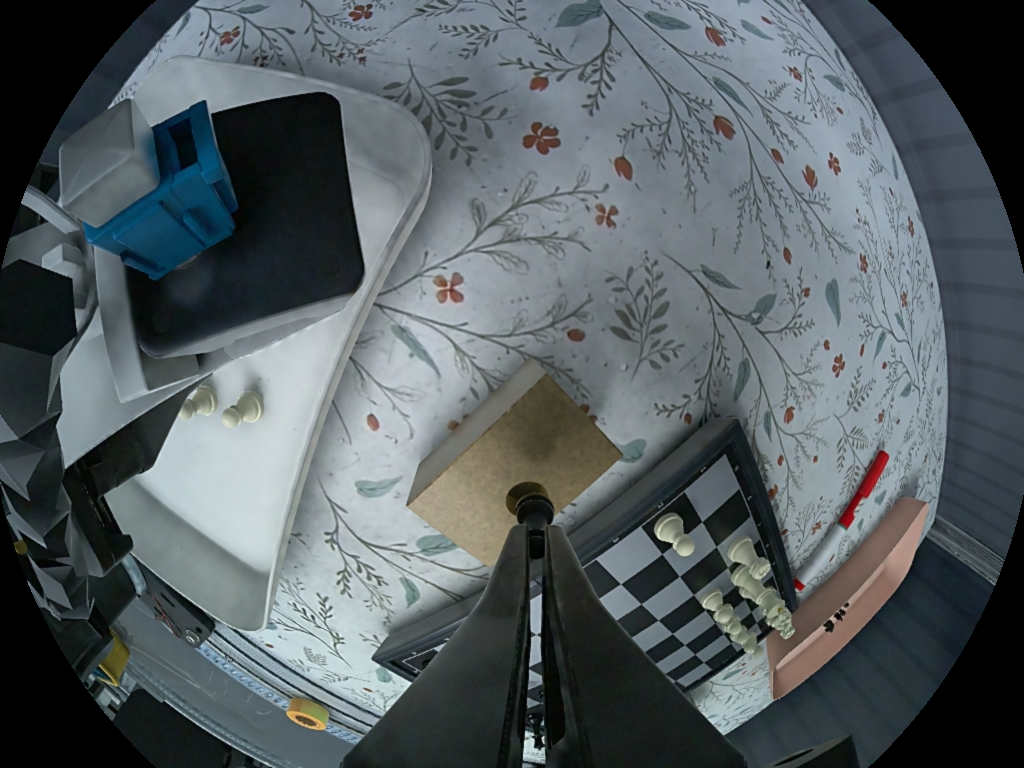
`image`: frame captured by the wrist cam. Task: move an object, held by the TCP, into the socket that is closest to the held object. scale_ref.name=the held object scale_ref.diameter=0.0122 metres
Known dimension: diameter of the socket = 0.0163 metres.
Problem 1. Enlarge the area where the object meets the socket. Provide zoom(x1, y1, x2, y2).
zoom(410, 410, 620, 620)
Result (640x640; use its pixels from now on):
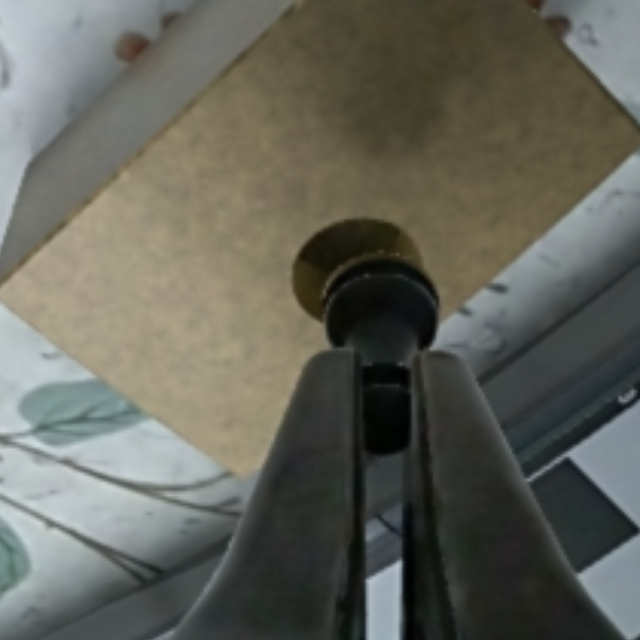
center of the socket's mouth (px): (357, 275)
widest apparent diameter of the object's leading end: 116 px
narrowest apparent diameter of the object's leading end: 96 px
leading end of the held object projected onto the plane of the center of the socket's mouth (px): (357, 219)
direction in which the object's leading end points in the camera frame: [0.04, -0.22, 0.98]
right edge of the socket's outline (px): (421, 257)
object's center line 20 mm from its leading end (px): (383, 416)

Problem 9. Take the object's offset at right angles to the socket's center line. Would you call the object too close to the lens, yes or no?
Yes

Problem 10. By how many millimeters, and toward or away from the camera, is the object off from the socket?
7.7 mm toward the camera.

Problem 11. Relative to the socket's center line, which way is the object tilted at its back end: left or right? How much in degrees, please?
left, 7°

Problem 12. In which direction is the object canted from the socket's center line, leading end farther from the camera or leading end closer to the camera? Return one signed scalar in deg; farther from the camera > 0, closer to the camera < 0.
3

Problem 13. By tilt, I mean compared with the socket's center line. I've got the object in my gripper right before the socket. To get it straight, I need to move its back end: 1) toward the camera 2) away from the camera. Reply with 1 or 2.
2
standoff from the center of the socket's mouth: 17.9 mm
